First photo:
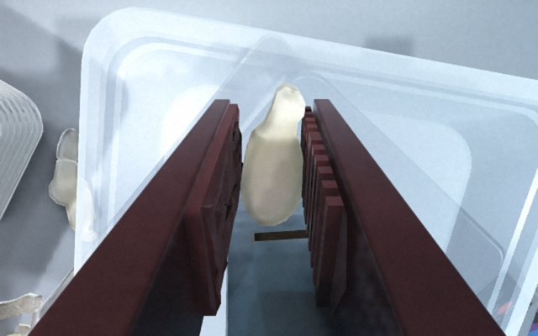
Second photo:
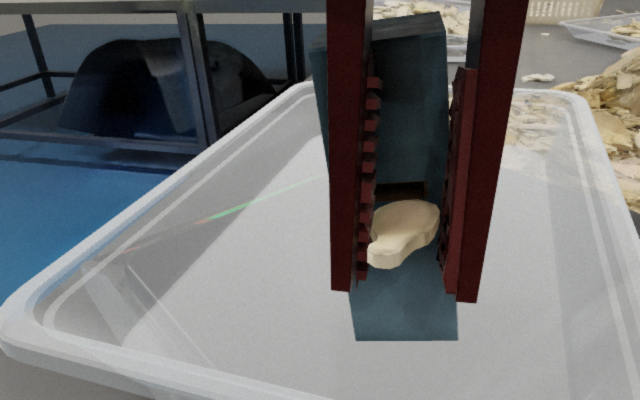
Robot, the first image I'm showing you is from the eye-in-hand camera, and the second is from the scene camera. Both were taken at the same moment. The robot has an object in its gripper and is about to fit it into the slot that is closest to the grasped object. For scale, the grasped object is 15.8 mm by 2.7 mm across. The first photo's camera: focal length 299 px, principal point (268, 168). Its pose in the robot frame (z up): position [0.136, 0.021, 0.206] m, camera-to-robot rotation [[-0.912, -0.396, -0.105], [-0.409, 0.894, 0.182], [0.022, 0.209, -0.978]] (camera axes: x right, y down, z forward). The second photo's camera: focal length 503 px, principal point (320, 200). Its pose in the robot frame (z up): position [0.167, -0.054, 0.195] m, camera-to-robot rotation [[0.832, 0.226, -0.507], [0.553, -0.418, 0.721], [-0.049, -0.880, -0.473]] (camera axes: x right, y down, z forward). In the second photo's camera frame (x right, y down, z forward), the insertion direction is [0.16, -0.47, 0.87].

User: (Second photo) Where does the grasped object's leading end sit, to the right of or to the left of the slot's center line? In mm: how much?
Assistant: 5.2 mm right
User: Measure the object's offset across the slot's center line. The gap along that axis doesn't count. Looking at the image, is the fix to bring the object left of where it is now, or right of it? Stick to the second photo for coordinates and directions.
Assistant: The fix is to bring it left.
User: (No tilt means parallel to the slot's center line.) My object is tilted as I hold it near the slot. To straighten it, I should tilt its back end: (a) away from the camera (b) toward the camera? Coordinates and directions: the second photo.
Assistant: a
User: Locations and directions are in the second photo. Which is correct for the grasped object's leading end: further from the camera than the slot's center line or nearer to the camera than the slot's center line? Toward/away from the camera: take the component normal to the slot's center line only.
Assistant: further
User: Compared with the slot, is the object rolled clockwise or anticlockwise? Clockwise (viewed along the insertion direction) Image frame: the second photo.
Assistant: anticlockwise
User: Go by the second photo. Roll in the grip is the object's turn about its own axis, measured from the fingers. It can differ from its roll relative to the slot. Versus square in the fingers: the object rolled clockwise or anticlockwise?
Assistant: anticlockwise
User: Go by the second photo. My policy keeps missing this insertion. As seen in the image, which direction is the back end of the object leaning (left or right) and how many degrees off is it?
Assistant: Left, 7 degrees
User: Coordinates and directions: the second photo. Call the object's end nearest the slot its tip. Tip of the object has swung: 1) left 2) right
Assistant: 2
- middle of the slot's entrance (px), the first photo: (289, 234)
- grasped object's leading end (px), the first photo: (268, 223)
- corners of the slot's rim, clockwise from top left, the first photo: (253, 233), (321, 228), (327, 236), (254, 241)
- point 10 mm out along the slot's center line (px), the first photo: (289, 196)
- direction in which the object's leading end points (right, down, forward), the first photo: [-0.12, 0.92, 0.38]
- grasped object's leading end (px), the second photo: (409, 204)
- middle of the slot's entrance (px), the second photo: (388, 192)
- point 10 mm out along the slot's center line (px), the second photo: (386, 211)
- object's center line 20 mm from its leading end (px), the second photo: (397, 233)
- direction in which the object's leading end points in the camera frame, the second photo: [0.28, -0.30, 0.91]
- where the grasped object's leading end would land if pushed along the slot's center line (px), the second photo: (409, 200)
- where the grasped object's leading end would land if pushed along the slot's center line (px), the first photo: (268, 231)
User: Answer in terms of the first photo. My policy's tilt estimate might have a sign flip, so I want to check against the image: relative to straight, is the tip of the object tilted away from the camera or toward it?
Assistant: The tip is tilted away from the camera.
